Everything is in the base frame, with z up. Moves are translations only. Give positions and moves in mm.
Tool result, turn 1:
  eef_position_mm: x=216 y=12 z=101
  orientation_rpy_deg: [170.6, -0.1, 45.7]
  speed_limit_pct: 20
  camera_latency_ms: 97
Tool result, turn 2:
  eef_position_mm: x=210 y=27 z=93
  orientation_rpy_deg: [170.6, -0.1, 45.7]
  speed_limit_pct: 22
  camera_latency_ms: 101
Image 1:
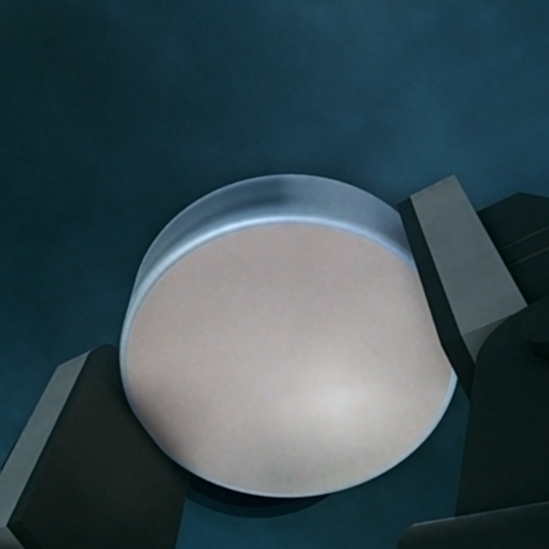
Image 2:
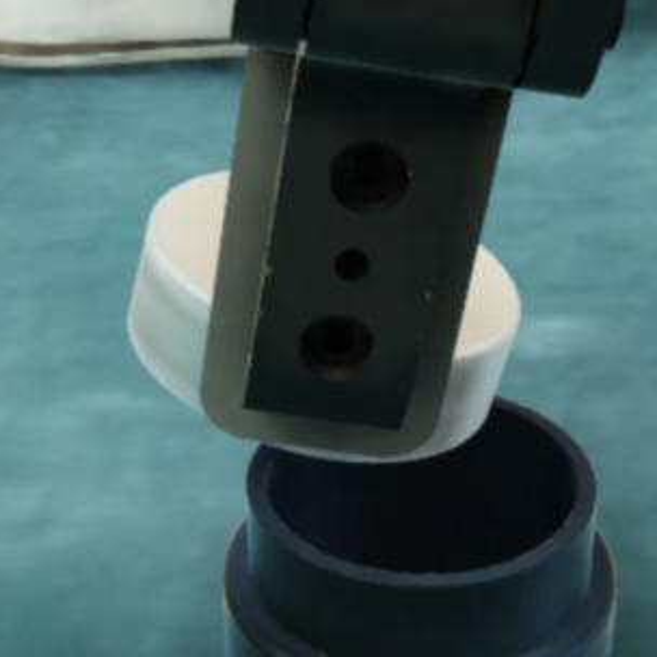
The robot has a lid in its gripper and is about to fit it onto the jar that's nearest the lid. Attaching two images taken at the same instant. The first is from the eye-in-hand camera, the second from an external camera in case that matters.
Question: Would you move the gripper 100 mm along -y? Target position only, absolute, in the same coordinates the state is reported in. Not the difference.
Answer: x=210 y=-73 z=93

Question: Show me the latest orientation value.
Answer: [170.6, -0.1, 45.7]

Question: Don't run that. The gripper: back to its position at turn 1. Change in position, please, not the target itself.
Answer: x=6 y=-15 z=8

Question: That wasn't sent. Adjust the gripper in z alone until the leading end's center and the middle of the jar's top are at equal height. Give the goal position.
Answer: x=210 y=27 z=86
